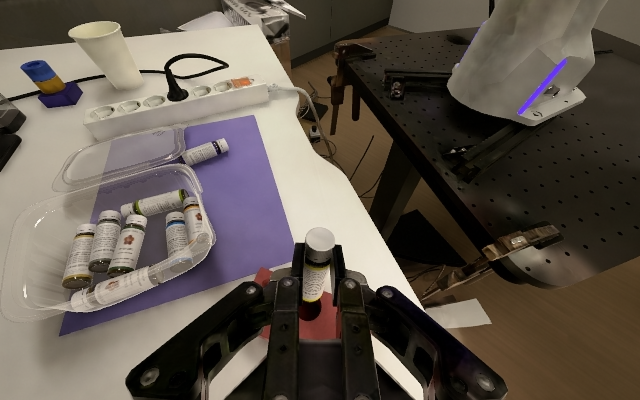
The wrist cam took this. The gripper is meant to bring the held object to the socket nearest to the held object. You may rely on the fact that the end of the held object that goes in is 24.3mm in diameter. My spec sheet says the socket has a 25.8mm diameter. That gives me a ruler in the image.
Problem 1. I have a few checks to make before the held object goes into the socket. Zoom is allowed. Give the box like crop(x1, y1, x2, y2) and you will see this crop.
crop(240, 210, 370, 340)
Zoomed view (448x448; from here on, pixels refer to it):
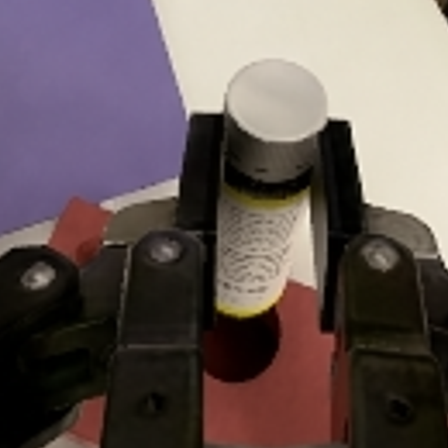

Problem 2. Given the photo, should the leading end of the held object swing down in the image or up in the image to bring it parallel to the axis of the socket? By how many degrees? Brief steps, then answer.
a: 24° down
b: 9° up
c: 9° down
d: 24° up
Leading end at (240,276)
50 mm back along its center line: (261,175)
If it were straight, that would be at (237,209)
The difference has a component of 35.4 px up in the image
At about 4.38 px/mm, that's 35.4 / 4.38 = 8.1 mm
Its back end leans asin(8.1 / 50) = 9° that way, so its leading end points down in the image
Answer: b

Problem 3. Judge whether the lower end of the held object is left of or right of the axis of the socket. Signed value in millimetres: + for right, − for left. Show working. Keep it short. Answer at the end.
Leading end at (240,276), socket at (235,332)
Gap along the axis ≈ 19.9 mm
Pushed straight in, it lands at (241,296)
Its miss has a component of 5.3 px right
Scale that way ≈ 3.53 px/mm
Offset = 5.3 / 3.53 = 1.5 mm
Answer: 1.5

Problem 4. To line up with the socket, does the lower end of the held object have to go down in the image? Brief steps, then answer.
Leading end at (240,276), socket at (235,332)
Gap along the axis ≈ 19.9 mm
Pushed straight in, it lands at (241,296)
Its miss has a component of 35.7 px up in the image
Scale that way ≈ 3.74 px/mm
Offset = 35.7 / 3.74 = 9.5 mm
Answer: yes

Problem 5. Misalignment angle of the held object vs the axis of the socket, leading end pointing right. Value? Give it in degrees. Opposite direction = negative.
-6

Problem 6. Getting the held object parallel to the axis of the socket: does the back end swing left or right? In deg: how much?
6° left
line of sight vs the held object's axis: 26°
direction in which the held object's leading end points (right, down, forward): [-0.12, 0.72, 0.69]
